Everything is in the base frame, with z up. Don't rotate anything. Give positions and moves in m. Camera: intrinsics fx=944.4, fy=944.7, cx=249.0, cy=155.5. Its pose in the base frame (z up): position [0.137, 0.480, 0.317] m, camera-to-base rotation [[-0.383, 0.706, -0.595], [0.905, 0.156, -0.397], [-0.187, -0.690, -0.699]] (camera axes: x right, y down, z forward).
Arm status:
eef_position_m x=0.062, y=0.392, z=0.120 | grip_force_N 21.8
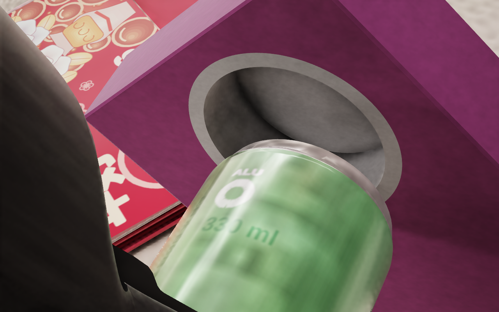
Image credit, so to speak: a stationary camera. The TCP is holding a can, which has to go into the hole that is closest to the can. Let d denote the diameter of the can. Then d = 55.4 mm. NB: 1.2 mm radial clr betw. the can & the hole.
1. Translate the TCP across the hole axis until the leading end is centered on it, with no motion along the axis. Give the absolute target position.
x=0.062, y=0.379, z=0.121

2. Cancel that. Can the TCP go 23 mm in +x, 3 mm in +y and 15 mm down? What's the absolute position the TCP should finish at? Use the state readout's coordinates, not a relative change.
x=0.085, y=0.395, z=0.105
